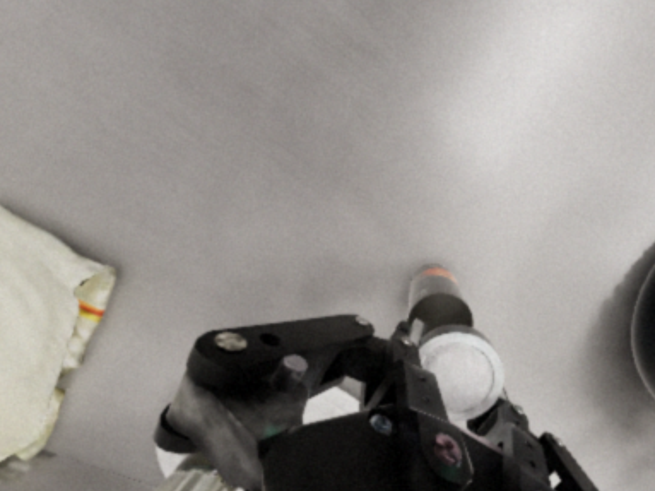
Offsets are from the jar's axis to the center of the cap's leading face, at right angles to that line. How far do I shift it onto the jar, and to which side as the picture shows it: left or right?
2.8 mm to the left
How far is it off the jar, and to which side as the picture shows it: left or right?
2.8 mm to the right
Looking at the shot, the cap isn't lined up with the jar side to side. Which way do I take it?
Left
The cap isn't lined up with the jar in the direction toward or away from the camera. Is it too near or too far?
Too far
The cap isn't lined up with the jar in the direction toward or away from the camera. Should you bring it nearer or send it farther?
Nearer
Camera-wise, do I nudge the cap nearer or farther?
nearer
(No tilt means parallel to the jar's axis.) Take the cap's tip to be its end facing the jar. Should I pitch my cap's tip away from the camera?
No.
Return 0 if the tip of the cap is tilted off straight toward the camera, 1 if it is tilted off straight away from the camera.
1
